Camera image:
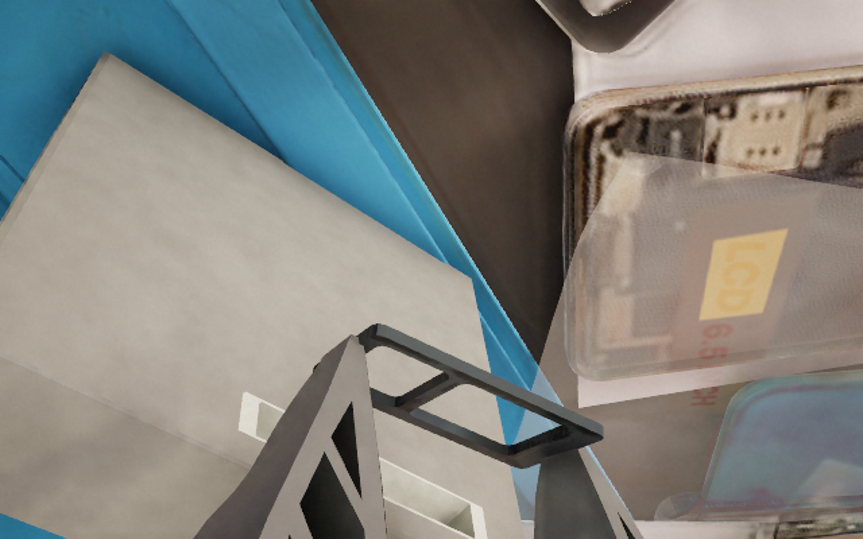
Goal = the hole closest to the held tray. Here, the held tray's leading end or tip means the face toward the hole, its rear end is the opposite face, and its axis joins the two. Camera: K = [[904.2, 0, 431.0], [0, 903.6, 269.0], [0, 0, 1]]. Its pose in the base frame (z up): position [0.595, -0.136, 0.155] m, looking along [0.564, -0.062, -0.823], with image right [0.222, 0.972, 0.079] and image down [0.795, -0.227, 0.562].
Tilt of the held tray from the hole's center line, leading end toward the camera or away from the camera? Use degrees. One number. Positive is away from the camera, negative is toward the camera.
20
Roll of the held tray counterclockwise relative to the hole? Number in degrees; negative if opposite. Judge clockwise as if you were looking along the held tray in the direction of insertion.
5
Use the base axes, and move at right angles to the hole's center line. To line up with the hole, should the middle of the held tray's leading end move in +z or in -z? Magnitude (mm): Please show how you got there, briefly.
Move down in the image ≈ 0.0 mm, along [0.66, 0.52, 0.55]
Move away from the camera ≈ 12.3 mm, along [0.43, 0.34, -0.84]
z: 0.0 × 0.55 + 12.3 × -0.84 = -10.3 mm
Final answer: -z, 10.3 mm
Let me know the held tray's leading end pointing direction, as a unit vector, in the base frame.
[0.58, -0.71, -0.39]
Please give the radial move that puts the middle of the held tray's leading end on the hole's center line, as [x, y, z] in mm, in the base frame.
[5.3, 4.2, -10.3]
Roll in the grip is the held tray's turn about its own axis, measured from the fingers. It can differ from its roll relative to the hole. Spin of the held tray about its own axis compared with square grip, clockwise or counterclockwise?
clockwise
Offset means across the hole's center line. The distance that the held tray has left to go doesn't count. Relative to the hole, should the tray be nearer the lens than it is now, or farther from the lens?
Farther
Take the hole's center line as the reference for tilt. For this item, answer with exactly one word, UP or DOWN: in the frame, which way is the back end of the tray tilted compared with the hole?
DOWN
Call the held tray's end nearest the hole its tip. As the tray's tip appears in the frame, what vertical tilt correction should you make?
Tip tilted down
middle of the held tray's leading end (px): (420, 423)
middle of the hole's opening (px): (371, 472)
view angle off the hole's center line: 55°
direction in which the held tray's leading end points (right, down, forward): [-0.59, 0.41, 0.69]
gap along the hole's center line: 18.1 mm
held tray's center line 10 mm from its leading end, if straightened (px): (477, 368)
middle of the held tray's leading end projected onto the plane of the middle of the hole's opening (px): (328, 513)
